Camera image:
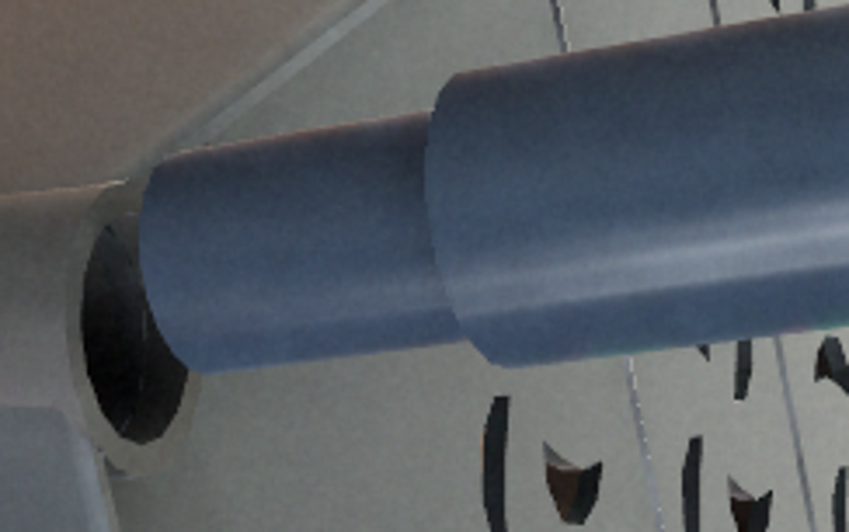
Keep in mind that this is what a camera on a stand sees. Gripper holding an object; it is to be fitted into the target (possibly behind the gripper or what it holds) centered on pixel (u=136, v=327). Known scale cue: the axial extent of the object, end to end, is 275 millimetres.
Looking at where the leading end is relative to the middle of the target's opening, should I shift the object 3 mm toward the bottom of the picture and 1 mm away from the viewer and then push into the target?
No. Tilt the object's back end 4° toward the bottom of the picture, pivoting on its leading end. Then make that move, and guide it straight in.
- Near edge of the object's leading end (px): (140, 265)
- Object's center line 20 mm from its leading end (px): (525, 213)
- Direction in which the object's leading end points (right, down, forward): [-0.86, 0.18, 0.48]
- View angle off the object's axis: 61°
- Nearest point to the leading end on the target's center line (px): (207, 323)
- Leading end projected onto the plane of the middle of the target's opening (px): (125, 267)
